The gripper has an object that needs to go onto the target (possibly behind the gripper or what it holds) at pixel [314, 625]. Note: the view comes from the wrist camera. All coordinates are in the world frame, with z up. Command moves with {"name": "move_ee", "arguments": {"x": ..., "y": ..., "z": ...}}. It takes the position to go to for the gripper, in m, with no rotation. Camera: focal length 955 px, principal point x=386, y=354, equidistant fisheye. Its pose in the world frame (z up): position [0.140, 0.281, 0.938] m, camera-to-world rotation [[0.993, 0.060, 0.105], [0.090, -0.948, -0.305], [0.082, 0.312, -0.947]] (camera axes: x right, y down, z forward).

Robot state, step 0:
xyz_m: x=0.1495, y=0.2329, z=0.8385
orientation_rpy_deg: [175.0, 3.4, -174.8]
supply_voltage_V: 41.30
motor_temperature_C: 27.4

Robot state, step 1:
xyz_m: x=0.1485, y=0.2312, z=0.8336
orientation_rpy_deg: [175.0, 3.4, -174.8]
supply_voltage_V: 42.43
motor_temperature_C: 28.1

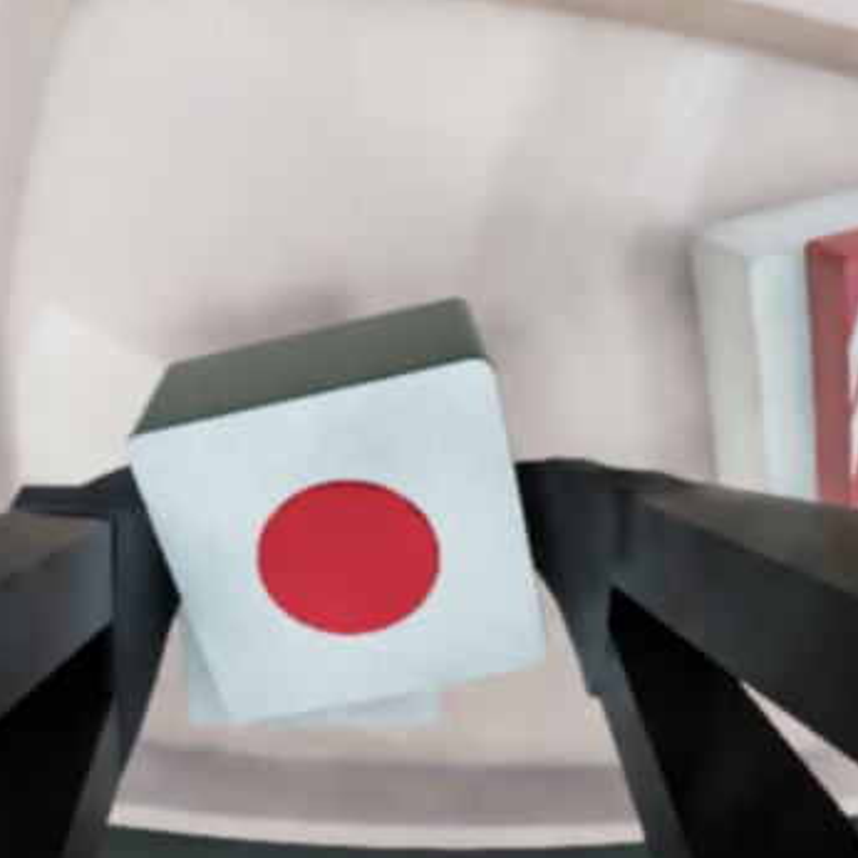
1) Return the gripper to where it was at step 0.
{"name": "move_ee", "arguments": {"x": 0.1495, "y": 0.2329, "z": 0.8385}}
